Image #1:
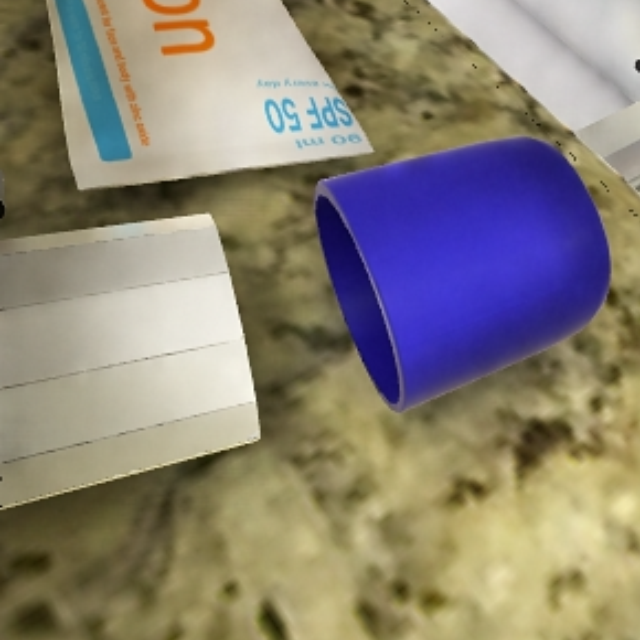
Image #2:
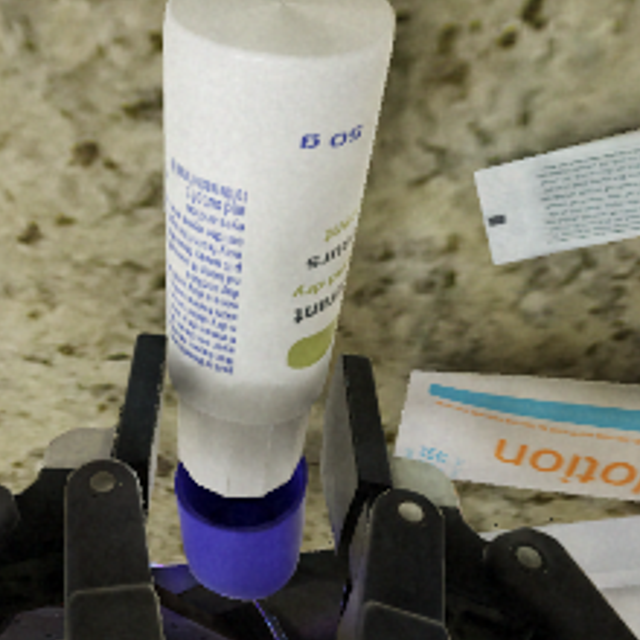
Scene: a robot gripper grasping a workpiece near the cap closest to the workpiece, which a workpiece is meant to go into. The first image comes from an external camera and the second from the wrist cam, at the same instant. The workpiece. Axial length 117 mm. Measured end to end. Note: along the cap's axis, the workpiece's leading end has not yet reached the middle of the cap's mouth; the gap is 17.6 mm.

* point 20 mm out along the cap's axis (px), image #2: (239, 425)
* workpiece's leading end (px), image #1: (234, 328)
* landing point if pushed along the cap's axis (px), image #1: (355, 289)
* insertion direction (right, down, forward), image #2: [0.03, 0.81, 0.59]
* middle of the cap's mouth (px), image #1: (356, 301)
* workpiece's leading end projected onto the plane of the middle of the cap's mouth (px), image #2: (240, 484)
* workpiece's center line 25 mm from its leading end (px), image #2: (245, 381)
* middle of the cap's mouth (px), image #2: (241, 474)
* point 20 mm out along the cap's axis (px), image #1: (220, 346)
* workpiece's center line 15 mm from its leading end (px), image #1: (111, 353)
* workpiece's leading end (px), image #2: (239, 442)
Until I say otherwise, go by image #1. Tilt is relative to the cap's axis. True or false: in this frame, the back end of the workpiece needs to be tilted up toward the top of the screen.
False
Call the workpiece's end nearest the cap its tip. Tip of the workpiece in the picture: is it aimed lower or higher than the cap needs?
lower
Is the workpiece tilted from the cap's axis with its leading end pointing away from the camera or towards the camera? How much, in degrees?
2° away
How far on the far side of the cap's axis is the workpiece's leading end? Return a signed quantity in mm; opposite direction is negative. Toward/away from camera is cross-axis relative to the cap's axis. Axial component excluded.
-3
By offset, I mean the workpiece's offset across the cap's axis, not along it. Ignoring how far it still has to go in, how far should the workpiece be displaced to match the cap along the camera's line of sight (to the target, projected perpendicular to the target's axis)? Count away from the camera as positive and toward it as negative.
+3 mm
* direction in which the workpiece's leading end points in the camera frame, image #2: [-0.05, 0.74, 0.67]
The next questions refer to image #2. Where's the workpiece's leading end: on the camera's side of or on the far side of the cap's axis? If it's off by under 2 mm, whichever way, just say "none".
camera's side
